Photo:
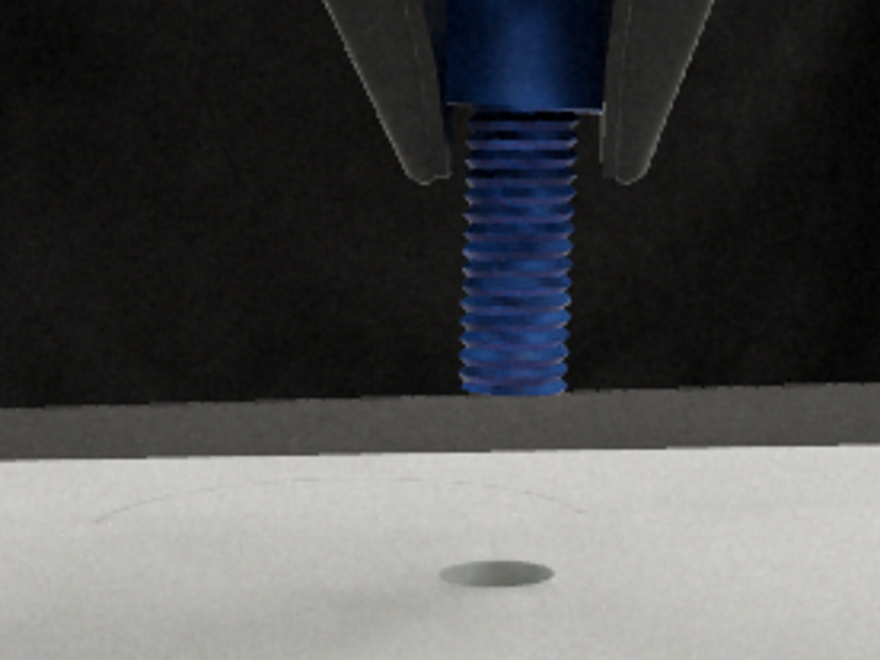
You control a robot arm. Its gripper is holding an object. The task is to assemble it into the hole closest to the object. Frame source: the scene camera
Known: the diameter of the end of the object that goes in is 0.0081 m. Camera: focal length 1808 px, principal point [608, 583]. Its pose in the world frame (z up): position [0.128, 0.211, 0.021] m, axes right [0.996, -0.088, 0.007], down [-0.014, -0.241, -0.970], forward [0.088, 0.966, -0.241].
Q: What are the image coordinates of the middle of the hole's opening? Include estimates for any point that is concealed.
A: [496, 572]
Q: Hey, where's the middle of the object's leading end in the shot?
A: [512, 388]
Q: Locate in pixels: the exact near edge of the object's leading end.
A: [512, 396]
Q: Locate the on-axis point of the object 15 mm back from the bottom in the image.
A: [520, 182]
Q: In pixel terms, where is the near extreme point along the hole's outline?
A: [495, 586]
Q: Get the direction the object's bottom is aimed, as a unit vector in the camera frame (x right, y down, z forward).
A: [-0.05, 0.97, 0.25]
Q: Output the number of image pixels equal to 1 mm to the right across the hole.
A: 12.7
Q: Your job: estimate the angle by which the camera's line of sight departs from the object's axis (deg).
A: 82
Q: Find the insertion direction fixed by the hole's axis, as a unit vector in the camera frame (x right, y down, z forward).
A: [-0.01, 0.97, 0.24]
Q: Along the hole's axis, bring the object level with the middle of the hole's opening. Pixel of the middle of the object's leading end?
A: [513, 586]
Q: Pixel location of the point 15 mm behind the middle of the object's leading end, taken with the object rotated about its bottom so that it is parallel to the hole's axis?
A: [511, 181]
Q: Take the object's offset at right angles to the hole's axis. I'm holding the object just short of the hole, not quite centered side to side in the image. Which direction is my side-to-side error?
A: Rightward.
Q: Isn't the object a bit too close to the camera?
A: Yes
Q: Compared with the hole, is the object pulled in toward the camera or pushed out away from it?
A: Pulled in
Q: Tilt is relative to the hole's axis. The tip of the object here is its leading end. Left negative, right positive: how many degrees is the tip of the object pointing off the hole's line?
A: -3°
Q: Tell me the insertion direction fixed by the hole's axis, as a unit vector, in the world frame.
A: [0.00, 0.00, -1.00]
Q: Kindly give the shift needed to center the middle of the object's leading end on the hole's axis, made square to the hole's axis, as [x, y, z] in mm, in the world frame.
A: [-1.2, 4.6, 0.0]
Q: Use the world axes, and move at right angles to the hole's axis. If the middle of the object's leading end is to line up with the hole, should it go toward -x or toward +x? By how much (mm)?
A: 1.2 mm -x
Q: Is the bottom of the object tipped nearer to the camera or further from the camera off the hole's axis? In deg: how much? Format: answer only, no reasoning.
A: 1° further
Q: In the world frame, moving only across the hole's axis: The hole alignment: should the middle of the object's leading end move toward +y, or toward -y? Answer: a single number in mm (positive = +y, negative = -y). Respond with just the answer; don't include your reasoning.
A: 4.6
